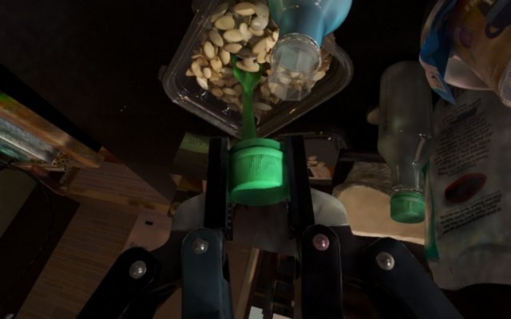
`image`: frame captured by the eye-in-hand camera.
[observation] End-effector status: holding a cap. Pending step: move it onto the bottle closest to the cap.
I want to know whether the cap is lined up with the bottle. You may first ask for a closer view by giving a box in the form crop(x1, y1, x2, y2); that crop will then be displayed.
crop(200, 50, 400, 250)
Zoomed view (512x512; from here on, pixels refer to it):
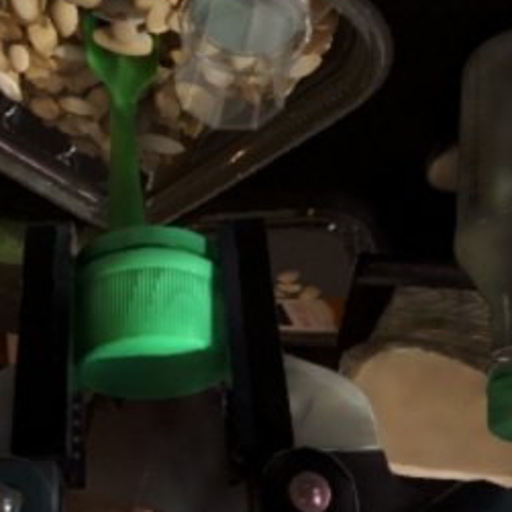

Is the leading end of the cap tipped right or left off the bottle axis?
Left

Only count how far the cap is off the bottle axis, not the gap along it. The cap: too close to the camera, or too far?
Too far

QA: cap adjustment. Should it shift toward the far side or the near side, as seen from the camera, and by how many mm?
Near side, 4.5 mm

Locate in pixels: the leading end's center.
(148, 266)

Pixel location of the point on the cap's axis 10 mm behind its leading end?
(150, 320)

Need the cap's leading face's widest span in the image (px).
149

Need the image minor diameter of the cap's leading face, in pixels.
76

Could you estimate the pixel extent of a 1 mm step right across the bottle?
5.4

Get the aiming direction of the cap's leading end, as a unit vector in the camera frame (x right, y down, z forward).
[-0.03, -0.87, 0.49]

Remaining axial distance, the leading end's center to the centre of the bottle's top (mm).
36.5 mm

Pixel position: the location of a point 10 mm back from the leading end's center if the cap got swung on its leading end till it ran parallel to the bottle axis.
(133, 320)

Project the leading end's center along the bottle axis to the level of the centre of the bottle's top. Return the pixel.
(191, 102)
